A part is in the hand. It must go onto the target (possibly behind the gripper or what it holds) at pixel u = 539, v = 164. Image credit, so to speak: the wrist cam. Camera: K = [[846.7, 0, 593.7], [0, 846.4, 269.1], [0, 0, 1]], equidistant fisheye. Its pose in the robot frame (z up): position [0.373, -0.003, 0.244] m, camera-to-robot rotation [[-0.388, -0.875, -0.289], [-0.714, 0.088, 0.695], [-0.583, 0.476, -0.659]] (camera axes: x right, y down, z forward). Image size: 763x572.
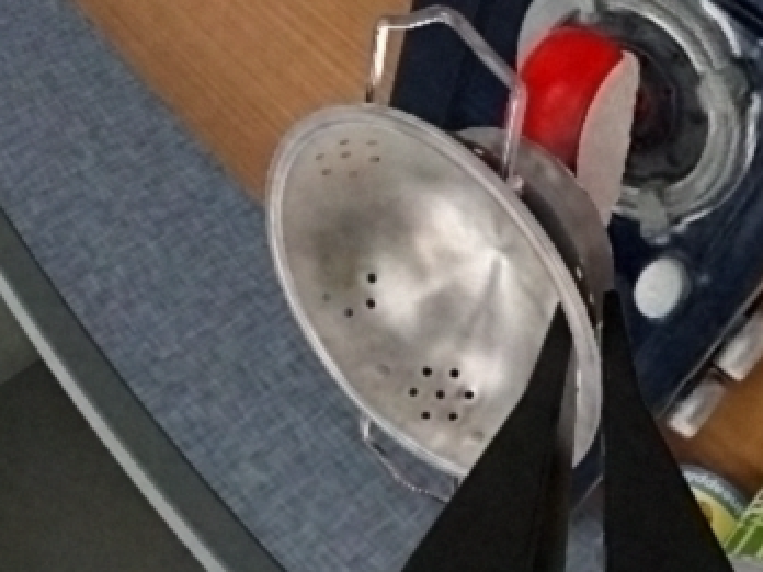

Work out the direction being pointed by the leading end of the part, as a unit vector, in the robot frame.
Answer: [0.00, 0.07, -1.00]
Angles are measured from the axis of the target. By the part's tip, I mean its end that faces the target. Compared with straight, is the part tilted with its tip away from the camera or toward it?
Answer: It's tilted with its tip away from the camera.
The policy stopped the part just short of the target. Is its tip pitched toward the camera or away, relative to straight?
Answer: Its tip is pitched away from the camera.
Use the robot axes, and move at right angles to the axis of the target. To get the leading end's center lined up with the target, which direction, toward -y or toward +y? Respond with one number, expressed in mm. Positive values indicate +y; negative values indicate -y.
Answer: +4
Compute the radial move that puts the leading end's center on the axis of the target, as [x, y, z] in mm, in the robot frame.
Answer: [11.7, 3.9, 0.0]
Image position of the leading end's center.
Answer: (512, 239)
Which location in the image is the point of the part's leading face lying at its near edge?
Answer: (588, 191)
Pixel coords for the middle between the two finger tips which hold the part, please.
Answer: (593, 309)
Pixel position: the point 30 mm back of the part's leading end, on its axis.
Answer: (433, 298)
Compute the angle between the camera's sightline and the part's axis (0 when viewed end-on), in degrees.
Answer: 48°
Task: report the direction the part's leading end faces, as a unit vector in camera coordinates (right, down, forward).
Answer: [0.53, -0.47, 0.71]
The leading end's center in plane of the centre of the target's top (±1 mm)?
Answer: No
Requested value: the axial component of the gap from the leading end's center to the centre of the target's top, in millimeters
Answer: 23 mm
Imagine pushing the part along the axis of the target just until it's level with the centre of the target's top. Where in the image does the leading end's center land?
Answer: (567, 201)
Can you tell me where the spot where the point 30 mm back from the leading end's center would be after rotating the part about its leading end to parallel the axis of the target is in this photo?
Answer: (428, 299)
